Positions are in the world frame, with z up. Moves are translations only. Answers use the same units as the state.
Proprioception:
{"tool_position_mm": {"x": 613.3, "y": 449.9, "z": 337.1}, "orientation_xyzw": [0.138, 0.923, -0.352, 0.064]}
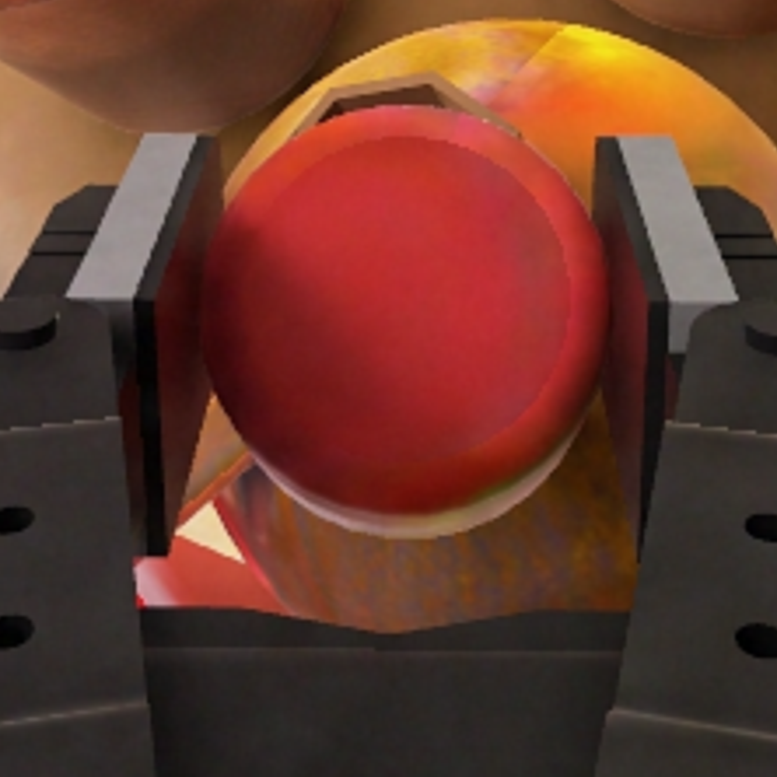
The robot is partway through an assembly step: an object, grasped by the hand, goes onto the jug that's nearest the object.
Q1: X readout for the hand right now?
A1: 613.3 mm
